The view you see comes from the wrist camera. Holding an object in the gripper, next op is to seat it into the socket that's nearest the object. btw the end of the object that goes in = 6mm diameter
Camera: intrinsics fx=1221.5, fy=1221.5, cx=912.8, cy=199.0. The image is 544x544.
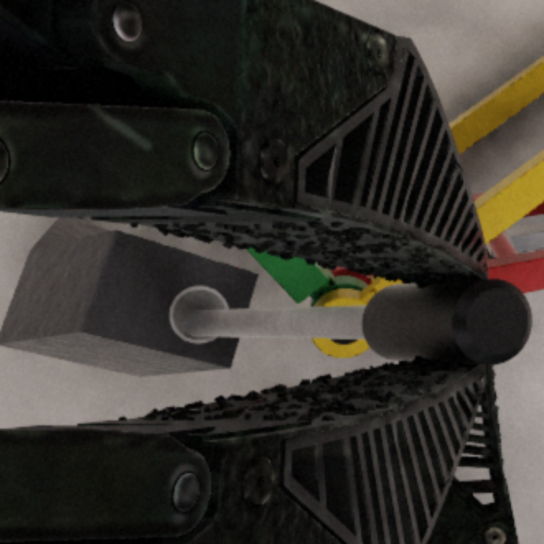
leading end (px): (189, 323)
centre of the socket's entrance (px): (199, 314)
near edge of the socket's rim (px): (173, 318)
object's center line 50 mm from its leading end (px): (268, 322)
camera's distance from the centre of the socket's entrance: 33.3 cm
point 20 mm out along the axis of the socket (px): (244, 308)
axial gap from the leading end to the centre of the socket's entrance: 0.9 mm
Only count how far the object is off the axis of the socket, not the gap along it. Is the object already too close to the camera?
Yes
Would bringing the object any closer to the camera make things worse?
Yes
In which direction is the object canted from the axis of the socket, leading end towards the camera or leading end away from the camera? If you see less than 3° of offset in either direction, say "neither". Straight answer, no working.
away
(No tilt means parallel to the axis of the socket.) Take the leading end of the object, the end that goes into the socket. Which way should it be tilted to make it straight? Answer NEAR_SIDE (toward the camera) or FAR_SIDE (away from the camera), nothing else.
NEAR_SIDE
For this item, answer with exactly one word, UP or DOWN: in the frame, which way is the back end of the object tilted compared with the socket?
DOWN
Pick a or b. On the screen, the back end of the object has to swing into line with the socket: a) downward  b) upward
b
